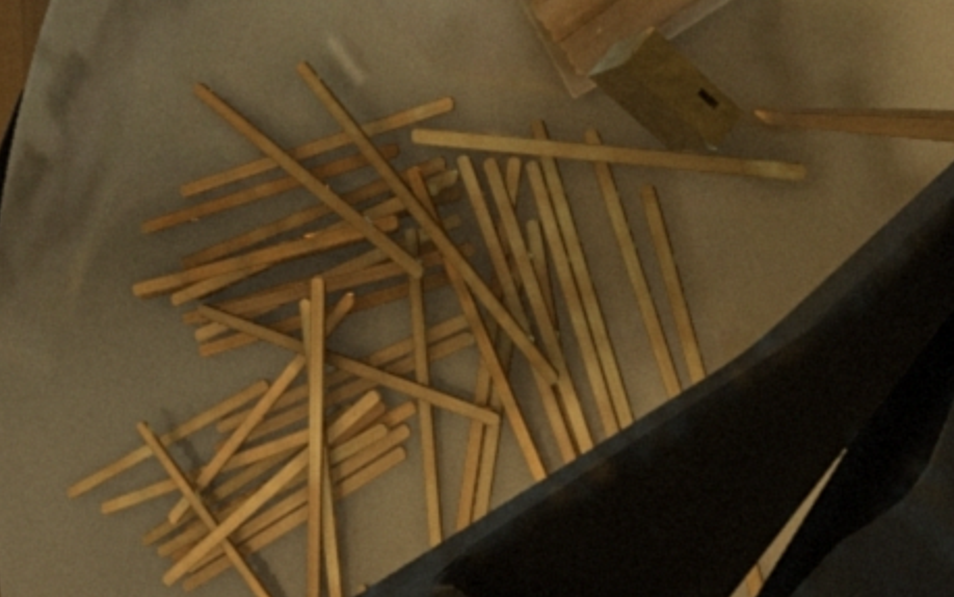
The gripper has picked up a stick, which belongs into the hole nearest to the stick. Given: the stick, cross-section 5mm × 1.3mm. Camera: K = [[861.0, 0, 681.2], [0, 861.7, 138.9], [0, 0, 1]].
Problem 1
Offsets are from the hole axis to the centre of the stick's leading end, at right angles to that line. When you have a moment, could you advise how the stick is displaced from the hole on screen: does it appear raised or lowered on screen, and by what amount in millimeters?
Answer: Lowered, 5.6 mm

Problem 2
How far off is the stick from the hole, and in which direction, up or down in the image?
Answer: 5.6 mm down

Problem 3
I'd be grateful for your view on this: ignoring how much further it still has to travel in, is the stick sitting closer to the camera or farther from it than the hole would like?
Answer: farther

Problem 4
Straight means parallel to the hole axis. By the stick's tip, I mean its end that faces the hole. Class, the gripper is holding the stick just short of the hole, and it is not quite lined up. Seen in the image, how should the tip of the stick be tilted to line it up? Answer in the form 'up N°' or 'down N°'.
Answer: down 2°

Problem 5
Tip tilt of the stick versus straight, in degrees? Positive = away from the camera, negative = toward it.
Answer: +13°

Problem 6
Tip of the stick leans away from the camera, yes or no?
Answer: Yes
